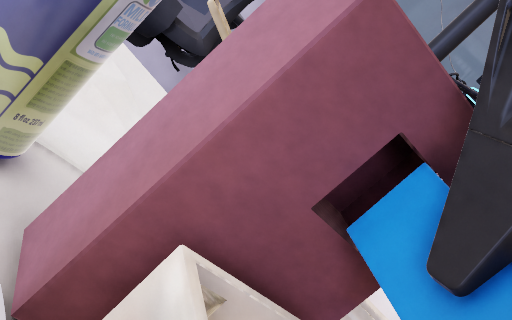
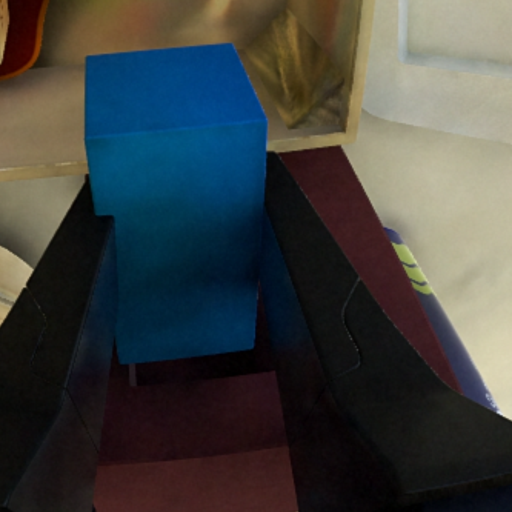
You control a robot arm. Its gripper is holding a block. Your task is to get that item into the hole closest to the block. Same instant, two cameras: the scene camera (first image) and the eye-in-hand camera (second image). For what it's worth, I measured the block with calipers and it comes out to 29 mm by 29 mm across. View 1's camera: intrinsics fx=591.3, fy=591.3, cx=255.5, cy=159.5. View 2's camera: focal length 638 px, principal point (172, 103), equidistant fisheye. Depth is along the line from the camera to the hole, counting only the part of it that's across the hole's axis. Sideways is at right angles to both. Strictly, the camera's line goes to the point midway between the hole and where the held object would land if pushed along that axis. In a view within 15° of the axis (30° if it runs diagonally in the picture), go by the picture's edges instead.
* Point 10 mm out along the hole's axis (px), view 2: (196, 295)
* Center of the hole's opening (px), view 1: (386, 202)
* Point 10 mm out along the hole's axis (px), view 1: (400, 222)
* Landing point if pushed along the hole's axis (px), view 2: (180, 330)

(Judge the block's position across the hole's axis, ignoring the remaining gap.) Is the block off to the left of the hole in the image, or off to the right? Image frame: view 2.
It's off to the left.

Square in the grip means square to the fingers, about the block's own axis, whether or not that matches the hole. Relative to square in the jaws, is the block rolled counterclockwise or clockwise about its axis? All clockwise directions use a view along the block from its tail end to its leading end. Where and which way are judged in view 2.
Counterclockwise
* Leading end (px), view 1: (410, 221)

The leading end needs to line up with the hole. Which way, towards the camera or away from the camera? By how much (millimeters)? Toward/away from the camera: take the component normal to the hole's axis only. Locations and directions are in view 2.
Away, 2.3 mm

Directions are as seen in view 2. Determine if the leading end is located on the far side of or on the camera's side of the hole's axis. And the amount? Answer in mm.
Camera's side, 2.3 mm
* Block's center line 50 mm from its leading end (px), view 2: (169, 126)
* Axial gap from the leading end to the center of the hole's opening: 8.2 mm
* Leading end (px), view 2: (179, 308)
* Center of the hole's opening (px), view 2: (197, 322)

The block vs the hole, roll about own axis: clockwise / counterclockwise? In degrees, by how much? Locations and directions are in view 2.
Counterclockwise, 1.4 deg
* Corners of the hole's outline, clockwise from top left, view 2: (124, 278), (254, 266), (281, 370), (129, 386)

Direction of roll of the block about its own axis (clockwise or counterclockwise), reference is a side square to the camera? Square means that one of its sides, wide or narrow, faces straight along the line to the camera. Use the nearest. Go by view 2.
Counterclockwise
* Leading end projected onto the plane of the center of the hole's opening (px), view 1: (398, 205)
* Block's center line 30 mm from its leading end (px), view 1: (465, 291)

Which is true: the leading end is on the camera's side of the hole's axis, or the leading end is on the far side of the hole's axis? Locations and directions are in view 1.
Far side

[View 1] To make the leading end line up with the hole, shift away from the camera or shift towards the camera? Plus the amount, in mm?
Towards, 4.1 mm
